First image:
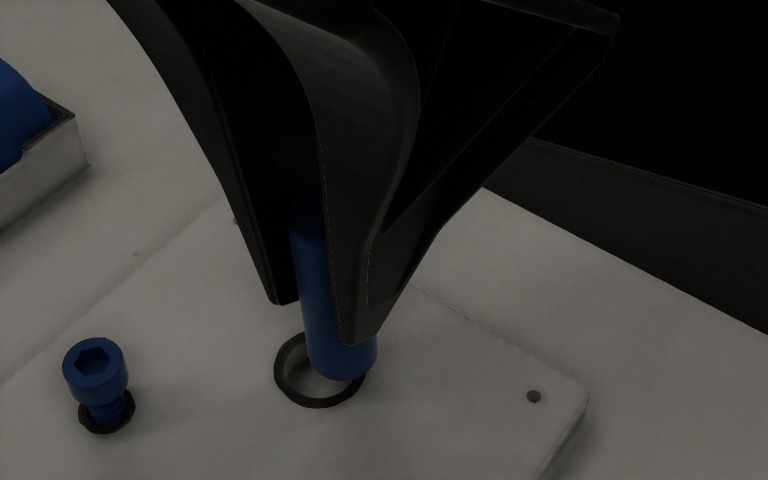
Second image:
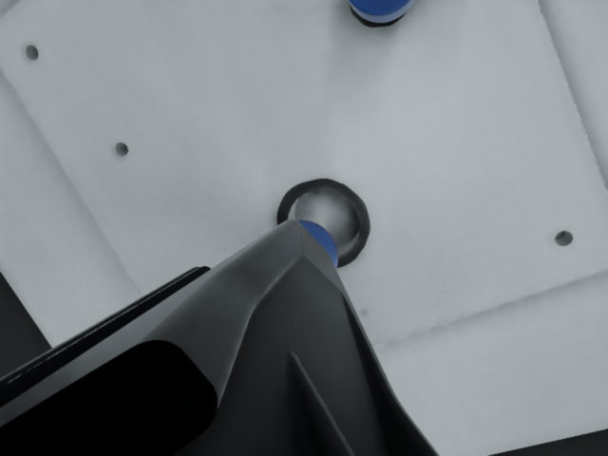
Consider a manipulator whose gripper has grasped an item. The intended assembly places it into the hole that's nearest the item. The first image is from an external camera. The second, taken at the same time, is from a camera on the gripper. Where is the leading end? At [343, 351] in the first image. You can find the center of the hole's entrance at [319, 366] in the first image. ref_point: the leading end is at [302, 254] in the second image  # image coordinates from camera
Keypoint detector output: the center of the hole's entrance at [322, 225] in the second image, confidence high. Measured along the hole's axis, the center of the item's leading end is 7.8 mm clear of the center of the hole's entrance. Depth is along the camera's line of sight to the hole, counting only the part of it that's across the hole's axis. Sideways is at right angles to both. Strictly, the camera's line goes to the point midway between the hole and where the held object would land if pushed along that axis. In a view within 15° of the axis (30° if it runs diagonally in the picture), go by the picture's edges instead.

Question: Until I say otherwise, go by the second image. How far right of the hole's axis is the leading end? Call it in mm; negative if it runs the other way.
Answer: -0.7
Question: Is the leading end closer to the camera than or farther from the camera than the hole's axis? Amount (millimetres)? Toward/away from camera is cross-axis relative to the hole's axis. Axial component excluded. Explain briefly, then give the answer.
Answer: The second image: leading end at [302, 254], hole at [322, 225]
The first image: leading end at [343, 351], hole at [319, 366]
Let g be the gap along the axis, d the offset away from the second image's camera, and s the offset to the right in the second image
s ≈ -0.7 mm
In the second image it looks 7.8 mm out along the axis: 0.33 g + 0.94 d + 0.01 s = 7.8
In the first image it looks 3.3 mm out along the axis: 0.54 g - 0.06 d + 0.84 s = 3.3
Solving: g = 7.8 mm, d = 5.6 mm
Final answer: Farther, 5.6 mm
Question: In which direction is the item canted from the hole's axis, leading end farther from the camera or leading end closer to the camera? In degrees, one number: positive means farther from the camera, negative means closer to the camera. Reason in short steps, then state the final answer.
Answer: If it were straight, the item would be seen about 24° from end-on
It's seen about 21° from end-on
Its back end leans 24 - 21 = 3° closer to the camera, so its leading end points farther from the camera
Final answer: 3
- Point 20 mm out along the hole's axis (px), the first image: [318, 317]
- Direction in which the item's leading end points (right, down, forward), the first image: [0.02, 0.61, 0.79]
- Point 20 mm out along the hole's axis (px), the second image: [306, 255]
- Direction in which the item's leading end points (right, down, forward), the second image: [0.22, -0.23, 0.95]
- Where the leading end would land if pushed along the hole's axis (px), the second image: [309, 243]
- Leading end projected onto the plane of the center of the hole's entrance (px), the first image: [343, 369]
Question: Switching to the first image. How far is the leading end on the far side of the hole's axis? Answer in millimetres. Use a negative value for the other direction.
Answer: -1.0
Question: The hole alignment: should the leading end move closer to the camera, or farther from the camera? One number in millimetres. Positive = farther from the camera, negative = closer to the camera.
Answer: 1.0
